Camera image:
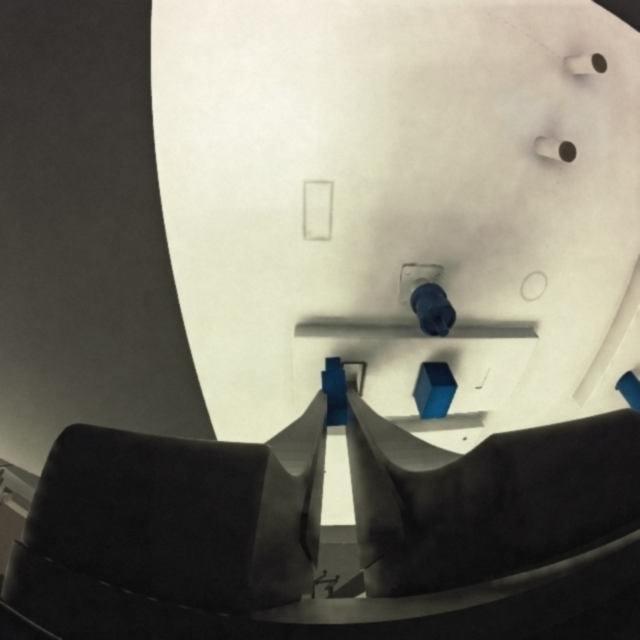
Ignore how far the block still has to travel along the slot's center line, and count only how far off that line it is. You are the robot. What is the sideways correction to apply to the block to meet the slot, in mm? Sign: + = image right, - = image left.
+7.2 mm

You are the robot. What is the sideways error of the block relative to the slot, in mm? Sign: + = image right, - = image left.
-7.2 mm

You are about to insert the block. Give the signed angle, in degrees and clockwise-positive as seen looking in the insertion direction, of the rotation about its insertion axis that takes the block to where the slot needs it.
+7.9°

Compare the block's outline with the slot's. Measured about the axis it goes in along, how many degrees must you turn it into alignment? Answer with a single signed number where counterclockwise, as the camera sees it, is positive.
-7.9 degrees

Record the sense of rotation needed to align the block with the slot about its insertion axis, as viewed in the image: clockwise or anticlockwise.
clockwise

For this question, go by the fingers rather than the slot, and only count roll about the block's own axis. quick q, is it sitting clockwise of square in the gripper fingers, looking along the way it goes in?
no

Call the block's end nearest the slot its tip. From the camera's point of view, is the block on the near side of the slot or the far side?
The near side.
